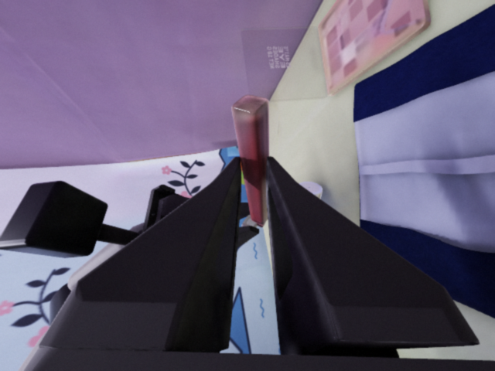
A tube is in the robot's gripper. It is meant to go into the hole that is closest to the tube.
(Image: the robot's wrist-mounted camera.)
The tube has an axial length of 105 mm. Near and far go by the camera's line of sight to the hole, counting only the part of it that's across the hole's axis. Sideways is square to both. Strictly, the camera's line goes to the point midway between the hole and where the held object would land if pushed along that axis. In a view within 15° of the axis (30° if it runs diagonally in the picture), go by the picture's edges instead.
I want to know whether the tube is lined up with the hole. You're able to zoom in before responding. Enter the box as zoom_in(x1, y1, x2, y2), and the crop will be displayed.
zoom_in(210, 160, 310, 260)
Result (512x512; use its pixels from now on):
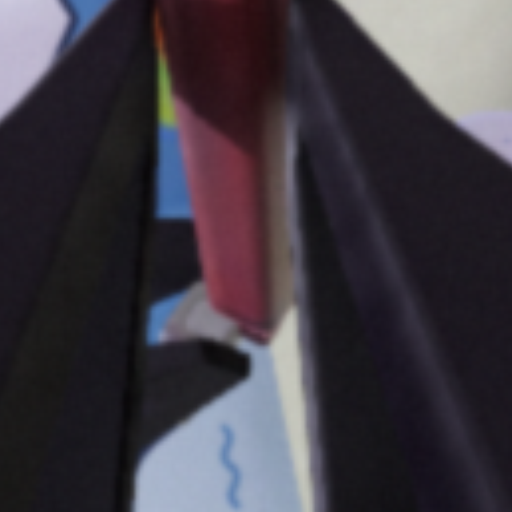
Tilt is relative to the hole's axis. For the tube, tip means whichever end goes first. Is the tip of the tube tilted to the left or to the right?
The tip is tilted to the right.
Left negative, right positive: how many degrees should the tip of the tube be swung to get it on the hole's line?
-16°
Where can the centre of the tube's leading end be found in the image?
[259, 326]
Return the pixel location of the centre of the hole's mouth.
[209, 321]
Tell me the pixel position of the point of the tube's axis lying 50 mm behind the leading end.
[241, 144]
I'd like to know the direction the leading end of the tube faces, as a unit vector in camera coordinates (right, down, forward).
[0.10, 0.62, 0.78]
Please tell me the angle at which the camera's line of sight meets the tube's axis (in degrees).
26 deg
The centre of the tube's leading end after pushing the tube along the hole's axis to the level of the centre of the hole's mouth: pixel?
[256, 332]
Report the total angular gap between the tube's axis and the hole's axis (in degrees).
16 deg
